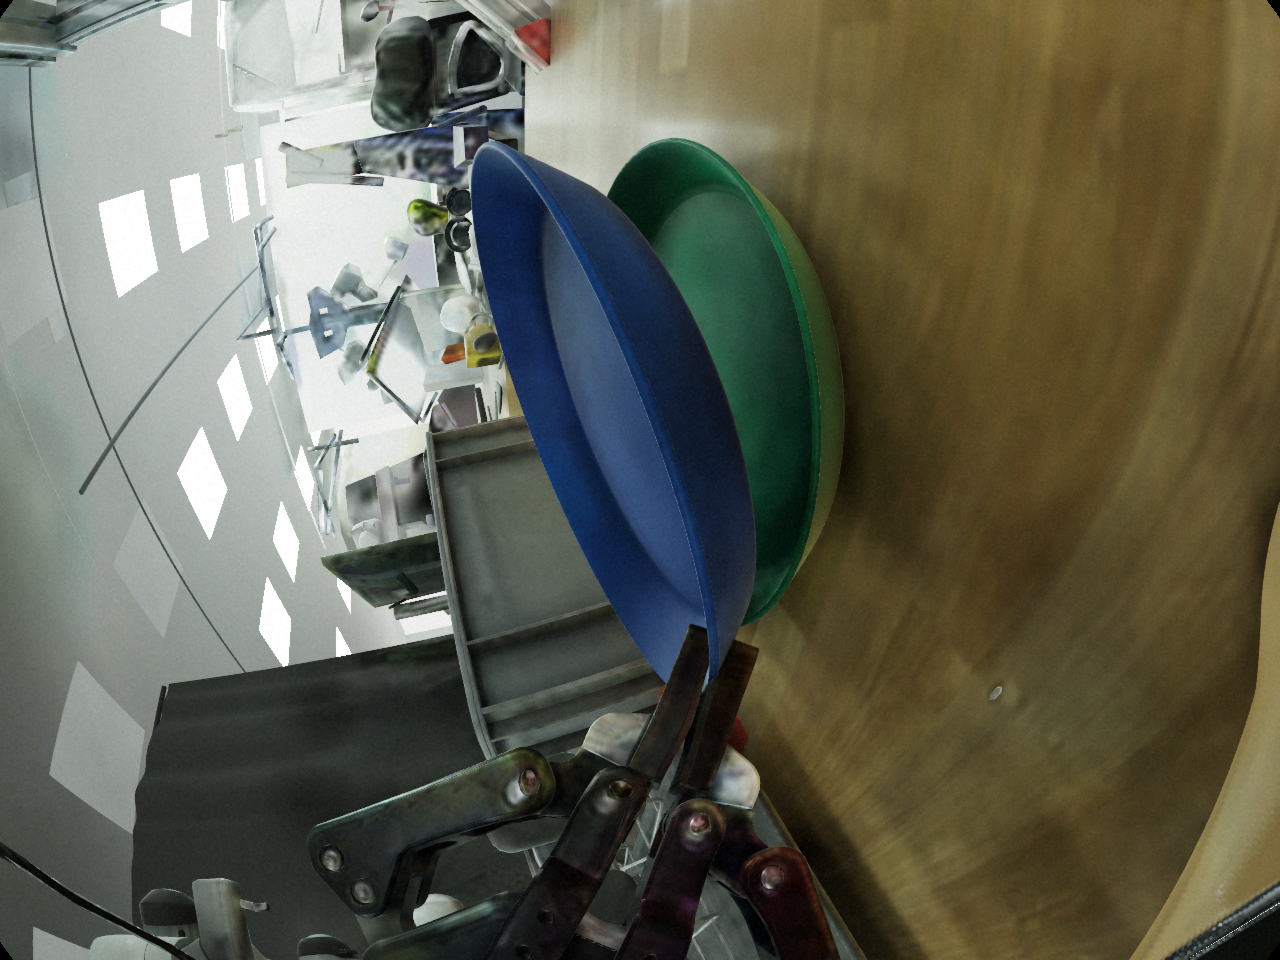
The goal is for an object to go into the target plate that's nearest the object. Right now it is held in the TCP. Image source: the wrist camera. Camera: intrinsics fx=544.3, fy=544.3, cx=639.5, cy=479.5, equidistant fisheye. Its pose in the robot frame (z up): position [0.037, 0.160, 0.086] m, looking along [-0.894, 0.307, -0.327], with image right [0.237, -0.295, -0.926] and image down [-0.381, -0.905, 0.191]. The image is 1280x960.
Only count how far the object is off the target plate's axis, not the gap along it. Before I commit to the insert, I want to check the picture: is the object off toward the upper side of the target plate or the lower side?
It's off toward the lower side in the picture.

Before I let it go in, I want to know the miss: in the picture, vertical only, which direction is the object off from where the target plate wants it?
Down

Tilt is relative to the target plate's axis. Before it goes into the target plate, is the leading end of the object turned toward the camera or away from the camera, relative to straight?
toward

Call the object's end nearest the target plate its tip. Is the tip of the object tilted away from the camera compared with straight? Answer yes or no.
no

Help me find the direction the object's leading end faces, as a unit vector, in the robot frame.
[0.13, 0.16, -0.98]

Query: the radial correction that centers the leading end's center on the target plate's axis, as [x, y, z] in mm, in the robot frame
[-15.5, 15.1, 0.0]

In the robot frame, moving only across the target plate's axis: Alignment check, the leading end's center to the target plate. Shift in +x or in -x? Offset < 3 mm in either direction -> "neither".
-x

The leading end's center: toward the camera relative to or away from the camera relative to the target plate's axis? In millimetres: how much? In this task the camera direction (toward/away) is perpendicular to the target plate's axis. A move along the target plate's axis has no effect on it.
20.8 mm toward

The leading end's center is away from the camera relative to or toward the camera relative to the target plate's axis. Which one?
Toward

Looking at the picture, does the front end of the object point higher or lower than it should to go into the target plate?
higher

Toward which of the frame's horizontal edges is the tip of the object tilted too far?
Toward the top edge

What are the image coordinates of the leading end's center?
(627, 411)

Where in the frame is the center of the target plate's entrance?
(658, 389)

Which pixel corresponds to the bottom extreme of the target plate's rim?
(690, 612)

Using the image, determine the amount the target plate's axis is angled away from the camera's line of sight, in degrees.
67.3

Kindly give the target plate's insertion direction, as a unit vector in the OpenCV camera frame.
[0.93, -0.19, 0.33]

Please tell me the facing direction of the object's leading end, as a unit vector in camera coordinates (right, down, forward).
[0.89, -0.38, 0.25]

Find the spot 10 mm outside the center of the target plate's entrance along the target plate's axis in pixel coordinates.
(634, 392)

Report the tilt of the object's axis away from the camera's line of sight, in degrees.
74.1

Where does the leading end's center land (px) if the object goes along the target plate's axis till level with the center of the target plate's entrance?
(684, 402)

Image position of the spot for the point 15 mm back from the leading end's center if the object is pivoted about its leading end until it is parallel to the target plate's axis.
(584, 418)

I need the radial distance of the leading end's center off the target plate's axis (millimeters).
21.7
